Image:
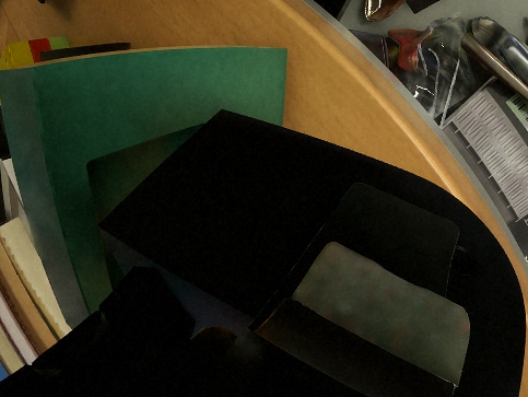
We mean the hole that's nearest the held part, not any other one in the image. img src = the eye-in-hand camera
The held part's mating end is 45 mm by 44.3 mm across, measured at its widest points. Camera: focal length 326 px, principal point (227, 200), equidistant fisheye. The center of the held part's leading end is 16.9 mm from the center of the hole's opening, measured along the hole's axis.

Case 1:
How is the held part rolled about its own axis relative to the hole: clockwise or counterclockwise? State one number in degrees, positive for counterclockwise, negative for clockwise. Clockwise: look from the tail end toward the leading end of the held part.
+18
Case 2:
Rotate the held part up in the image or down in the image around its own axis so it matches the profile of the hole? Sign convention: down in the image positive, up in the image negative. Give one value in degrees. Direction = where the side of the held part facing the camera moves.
-18
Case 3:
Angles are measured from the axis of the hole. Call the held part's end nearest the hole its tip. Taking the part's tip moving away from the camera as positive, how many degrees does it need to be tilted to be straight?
10°
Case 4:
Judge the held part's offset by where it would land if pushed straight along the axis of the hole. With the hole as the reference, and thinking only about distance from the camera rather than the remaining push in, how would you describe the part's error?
Closer to the camera than the target
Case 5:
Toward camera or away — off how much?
8.5 mm toward the camera.
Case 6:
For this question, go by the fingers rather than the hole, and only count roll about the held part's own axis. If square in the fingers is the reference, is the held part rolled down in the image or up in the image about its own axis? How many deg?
7 deg down
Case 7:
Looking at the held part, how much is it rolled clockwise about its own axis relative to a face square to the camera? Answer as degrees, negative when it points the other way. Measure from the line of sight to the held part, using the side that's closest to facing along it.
+31
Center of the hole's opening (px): (158, 206)
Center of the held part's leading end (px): (180, 218)
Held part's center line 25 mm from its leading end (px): (264, 256)
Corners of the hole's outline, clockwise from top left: (85, 161), (204, 122), (206, 234), (113, 295)
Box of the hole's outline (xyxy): [85, 122, 206, 295]
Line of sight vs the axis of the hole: 47 deg
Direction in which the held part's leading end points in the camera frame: [-0.86, -0.35, 0.37]
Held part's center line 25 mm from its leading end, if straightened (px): (259, 255)
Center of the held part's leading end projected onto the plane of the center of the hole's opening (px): (140, 199)
